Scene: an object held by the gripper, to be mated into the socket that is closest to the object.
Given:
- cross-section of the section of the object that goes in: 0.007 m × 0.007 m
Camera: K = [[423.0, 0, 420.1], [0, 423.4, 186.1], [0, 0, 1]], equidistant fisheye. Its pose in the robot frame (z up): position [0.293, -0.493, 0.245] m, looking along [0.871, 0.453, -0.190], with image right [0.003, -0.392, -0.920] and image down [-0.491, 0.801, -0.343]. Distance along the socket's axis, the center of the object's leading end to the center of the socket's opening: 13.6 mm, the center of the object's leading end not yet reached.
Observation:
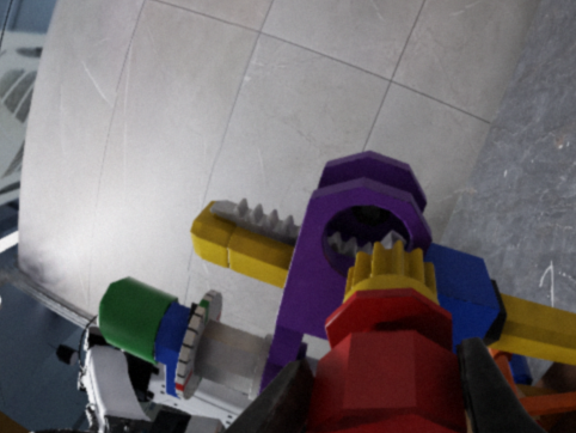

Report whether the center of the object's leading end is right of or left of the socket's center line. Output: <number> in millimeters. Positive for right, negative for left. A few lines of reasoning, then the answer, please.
Leading end at (393, 236), socket at (371, 208)
Gap along the axis ≈ 13.6 mm
Pushed straight in, it lands at (393, 219)
Its miss has a component of 22.2 px right
Scale that way ≈ 2.61 px/mm
Offset = 22.2 / 2.61 = 8.5 mm
So: 8.5

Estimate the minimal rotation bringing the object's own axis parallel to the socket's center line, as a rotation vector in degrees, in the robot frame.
[0, 0, 3]

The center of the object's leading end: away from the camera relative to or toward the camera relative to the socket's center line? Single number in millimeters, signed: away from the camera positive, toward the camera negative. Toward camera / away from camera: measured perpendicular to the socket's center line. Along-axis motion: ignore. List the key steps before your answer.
Leading end at (393, 236), socket at (371, 208)
Gap along the axis ≈ 13.6 mm
Pushed straight in, it lands at (393, 219)
Its miss has a component of 10.1 px away from the camera
Scale that way ≈ 2.34 px/mm
Offset = 10.1 / 2.34 = 4.3 mm
So: 4.3

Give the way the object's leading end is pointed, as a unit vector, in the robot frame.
[1.00, 0.08, 0.01]

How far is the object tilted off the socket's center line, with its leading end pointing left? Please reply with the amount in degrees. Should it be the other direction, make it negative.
-1

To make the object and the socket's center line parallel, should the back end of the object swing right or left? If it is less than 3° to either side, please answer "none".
none

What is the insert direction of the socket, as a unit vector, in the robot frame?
[0.99, 0.13, 0.01]

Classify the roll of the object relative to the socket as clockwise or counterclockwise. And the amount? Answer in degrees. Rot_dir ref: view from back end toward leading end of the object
Clockwise, 19°

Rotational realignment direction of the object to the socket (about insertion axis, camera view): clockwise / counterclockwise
counterclockwise

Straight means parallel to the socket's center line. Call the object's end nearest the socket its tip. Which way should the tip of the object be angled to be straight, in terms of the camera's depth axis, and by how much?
Away from the camera, 3°

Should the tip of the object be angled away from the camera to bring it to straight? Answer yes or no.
yes
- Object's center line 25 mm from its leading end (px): (391, 280)
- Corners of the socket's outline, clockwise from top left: (365, 196), (384, 203), (377, 219), (358, 213)
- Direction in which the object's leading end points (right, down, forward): [-0.04, -0.43, 0.90]
